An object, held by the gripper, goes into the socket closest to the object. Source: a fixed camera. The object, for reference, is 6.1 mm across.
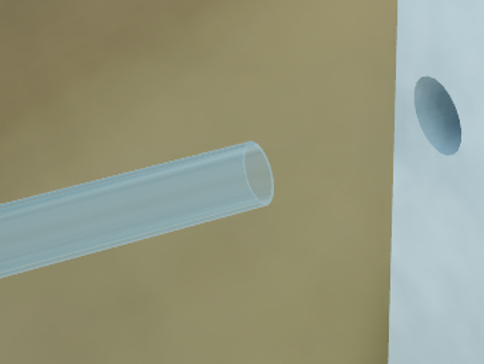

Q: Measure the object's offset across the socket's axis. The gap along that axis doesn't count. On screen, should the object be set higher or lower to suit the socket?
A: lower
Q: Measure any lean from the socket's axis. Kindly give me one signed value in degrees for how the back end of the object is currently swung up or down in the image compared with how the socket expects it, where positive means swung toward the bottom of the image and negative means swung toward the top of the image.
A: -5°
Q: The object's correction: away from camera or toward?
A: Toward the camera.
